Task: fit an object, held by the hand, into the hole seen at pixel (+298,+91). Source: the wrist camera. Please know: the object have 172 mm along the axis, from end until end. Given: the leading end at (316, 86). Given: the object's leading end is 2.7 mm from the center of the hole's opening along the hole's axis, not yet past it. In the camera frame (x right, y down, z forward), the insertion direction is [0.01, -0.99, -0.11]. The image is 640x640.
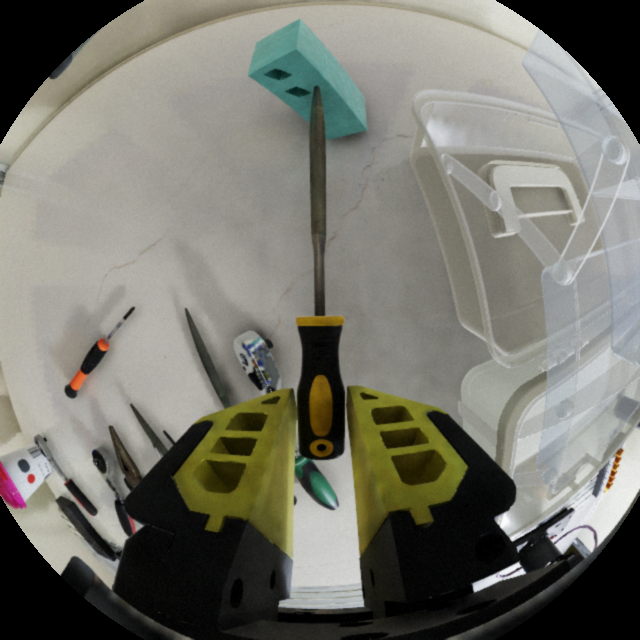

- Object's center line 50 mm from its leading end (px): (317, 157)
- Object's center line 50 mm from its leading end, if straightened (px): (315, 162)
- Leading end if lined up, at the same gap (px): (297, 95)
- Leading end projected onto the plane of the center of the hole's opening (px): (316, 83)

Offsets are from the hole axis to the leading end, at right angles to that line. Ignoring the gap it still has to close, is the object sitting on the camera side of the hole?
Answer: Yes

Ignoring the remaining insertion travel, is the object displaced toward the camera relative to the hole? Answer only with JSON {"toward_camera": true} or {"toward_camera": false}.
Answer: {"toward_camera": true}

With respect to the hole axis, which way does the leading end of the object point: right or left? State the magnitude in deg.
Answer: Left, 0.7 degrees

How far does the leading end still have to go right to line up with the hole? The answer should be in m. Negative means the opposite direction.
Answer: -0.0094

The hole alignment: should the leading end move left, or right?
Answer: Left

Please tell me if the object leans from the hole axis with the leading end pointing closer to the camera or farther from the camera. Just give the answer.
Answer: Farther

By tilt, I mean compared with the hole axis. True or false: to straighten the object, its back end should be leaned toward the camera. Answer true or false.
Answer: false
